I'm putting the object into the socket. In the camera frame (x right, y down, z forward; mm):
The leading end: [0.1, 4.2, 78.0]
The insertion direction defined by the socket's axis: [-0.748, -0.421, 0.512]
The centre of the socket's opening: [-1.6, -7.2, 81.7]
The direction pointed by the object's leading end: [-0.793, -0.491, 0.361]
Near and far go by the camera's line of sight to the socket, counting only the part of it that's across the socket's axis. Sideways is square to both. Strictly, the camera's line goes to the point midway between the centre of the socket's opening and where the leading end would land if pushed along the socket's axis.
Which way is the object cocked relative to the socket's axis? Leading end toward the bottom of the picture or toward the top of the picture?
up
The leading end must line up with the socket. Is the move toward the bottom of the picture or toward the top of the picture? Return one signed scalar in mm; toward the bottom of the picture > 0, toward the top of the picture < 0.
-9.1
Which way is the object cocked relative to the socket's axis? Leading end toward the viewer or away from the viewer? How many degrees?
toward, 10°
